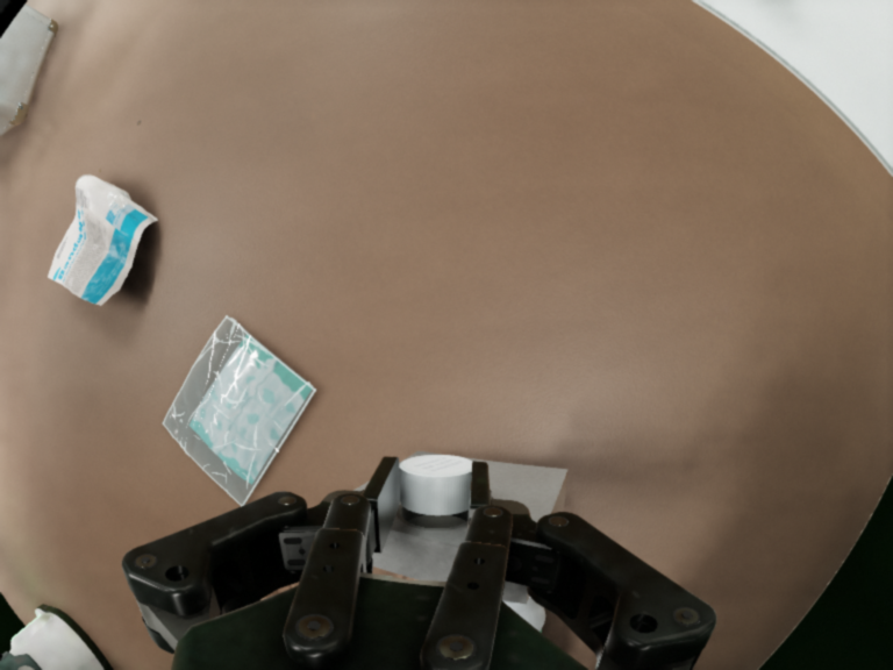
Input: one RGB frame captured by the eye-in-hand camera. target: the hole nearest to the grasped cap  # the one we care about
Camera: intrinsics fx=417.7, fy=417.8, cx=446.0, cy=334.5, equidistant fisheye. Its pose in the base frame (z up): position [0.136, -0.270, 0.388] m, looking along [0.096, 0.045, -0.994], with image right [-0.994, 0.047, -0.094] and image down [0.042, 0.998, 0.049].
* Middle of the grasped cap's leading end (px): (438, 501)
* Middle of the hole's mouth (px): (437, 511)
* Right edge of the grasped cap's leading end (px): (475, 500)
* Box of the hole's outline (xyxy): [400, 496, 473, 528]
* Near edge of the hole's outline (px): (437, 528)
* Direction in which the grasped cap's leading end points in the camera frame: [0.00, 1.00, -0.03]
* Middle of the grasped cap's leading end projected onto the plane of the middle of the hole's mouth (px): (438, 520)
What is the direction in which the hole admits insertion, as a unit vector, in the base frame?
[0.05, 1.00, 0.00]
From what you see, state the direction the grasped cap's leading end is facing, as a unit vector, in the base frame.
[0.04, 1.00, 0.08]
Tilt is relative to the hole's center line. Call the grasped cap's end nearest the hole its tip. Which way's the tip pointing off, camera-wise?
Toward the camera.
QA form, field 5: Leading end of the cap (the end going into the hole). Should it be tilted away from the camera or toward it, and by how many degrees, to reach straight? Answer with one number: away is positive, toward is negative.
4°
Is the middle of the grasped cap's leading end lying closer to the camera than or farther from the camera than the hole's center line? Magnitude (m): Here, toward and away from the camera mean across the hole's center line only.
0.008 m closer
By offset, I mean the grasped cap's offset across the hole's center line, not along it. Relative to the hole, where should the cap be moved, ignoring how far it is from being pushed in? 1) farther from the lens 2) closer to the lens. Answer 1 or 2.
1
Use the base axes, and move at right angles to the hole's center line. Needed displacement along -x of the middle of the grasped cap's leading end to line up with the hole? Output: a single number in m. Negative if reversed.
-0.001
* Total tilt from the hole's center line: 4°
